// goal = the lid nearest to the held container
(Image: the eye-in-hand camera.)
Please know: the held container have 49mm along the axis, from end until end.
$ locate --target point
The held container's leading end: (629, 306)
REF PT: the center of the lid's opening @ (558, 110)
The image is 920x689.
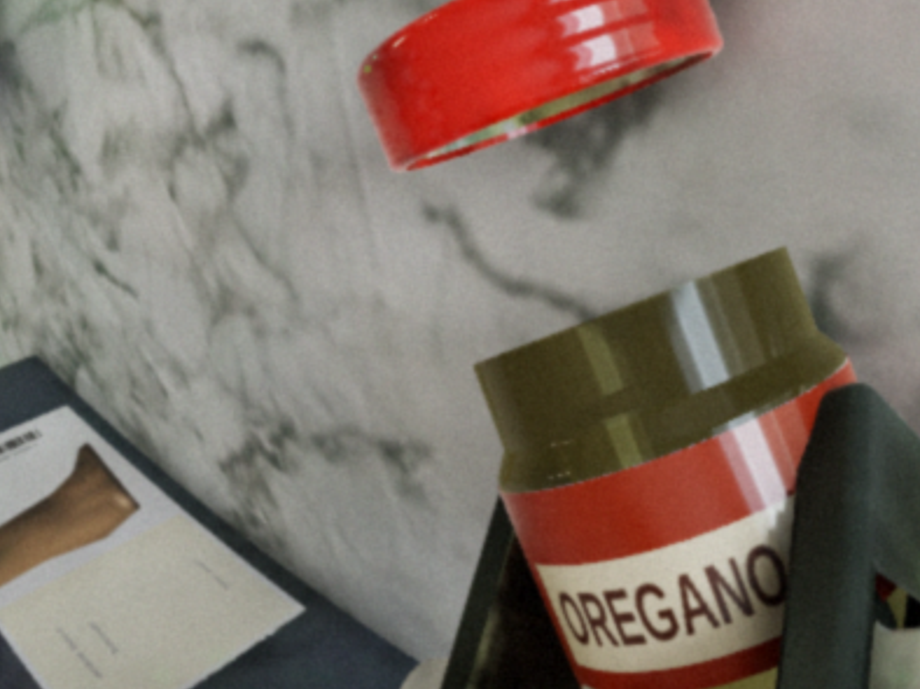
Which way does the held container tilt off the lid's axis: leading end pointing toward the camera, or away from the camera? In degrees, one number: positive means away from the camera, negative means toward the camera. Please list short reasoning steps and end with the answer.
Leading end at (629, 306)
30 mm back along its center line: (715, 533)
If it were straight, that would be at (709, 519)
The difference has a component of 19.5 px toward the camera
At about 3.4 px/mm, that's 19.5 / 3.4 = 5.7 mm
Its back end leans asin(5.7 / 30) = 11° that way, so its leading end points away from the camera
=> 11
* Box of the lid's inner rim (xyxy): [406, 50, 712, 169]
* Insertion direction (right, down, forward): [-0.35, -0.93, -0.06]
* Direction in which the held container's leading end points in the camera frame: [-0.35, -0.93, 0.13]

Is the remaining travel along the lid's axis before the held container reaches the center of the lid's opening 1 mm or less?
No
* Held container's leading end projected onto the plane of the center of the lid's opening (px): (554, 110)
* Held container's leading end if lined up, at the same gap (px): (630, 299)
